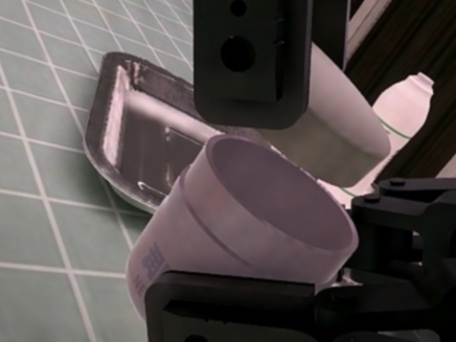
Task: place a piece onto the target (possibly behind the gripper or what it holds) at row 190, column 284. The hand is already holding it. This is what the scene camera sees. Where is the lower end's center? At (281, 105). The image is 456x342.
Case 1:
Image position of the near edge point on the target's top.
(265, 224)

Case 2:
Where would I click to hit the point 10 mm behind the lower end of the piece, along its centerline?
(309, 76)

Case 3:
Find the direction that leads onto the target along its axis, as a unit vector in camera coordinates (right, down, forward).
[-0.53, 0.75, 0.41]

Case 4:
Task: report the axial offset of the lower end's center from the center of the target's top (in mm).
16.1

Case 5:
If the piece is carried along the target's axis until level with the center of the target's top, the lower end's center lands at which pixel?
(246, 156)

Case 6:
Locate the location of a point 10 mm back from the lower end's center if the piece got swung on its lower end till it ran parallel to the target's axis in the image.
(304, 71)

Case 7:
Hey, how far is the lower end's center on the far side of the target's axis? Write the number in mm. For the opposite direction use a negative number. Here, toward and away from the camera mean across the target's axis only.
4.0

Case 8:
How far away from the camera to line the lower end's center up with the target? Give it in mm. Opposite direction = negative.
-4.0

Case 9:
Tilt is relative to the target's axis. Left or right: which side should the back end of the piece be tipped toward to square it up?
Left

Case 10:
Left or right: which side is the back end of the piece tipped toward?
Right

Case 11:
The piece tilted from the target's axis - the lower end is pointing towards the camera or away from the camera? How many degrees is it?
0°

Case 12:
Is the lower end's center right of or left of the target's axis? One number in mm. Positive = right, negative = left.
-12.7

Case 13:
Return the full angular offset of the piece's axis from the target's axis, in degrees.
10
